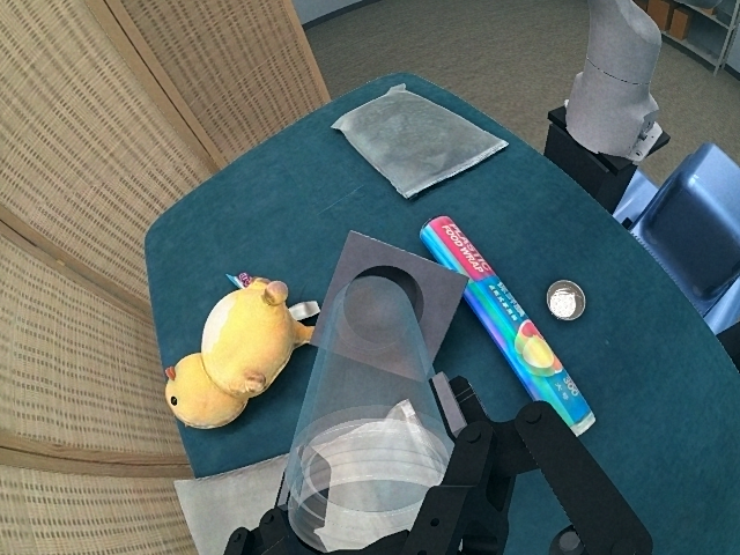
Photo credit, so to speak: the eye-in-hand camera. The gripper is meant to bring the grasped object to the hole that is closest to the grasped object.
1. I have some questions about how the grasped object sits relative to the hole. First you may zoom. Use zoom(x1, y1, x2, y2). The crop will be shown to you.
zoom(180, 175, 560, 555)
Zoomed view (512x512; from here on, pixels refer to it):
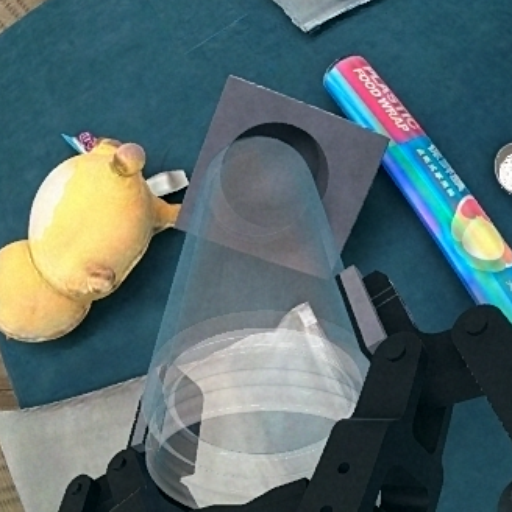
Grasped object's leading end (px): (257, 188)
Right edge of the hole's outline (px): (328, 176)
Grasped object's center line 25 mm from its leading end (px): (258, 204)
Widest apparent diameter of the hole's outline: 109 px
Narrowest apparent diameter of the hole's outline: 105 px
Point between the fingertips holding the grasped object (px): (262, 338)
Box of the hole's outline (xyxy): [220, 122, 328, 227]
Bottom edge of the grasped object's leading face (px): (257, 235)
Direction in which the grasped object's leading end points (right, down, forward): [-0.01, -0.27, 0.96]
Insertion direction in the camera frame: [-0.01, -0.14, 0.99]
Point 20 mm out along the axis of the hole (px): (276, 184)
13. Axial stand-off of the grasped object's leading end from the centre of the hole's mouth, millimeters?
Unclear when looking along the axis: roughly 0 to 24 mm. A look from the side would settle it.
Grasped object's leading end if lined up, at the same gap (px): (276, 182)
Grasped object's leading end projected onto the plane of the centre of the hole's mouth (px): (257, 181)
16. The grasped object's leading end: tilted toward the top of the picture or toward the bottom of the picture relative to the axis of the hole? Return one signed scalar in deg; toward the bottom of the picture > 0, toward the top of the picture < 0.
-7.4
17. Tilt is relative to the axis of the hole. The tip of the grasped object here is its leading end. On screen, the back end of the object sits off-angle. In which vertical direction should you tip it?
Up
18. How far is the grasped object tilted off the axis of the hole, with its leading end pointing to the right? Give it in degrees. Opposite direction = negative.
0.4
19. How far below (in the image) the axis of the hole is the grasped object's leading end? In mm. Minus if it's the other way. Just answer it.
3.5
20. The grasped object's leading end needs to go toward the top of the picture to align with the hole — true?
Yes
